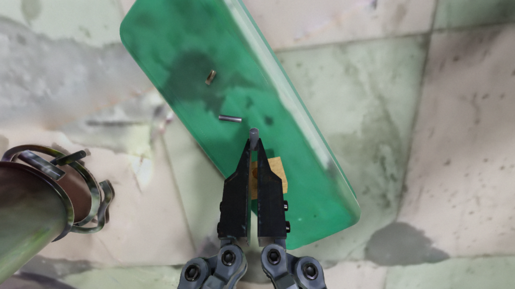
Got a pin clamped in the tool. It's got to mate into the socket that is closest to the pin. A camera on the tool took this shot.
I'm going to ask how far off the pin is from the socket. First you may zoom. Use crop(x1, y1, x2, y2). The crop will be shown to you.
crop(200, 100, 300, 200)
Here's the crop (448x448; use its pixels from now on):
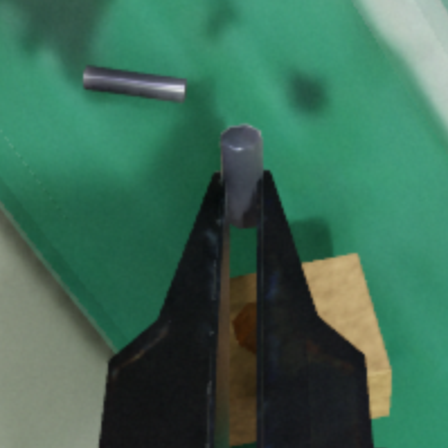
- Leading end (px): (244, 215)
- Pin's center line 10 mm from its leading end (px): (242, 166)
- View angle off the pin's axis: 42°
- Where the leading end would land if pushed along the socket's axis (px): (263, 313)

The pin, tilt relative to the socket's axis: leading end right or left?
Left

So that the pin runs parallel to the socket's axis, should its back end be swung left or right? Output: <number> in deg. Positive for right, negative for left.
-5

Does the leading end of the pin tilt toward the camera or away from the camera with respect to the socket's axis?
Toward

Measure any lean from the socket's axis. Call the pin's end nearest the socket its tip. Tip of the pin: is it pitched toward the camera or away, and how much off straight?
Toward, 5°

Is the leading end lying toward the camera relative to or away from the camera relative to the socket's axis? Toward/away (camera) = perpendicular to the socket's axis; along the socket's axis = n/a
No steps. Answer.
Away

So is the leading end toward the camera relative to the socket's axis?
No
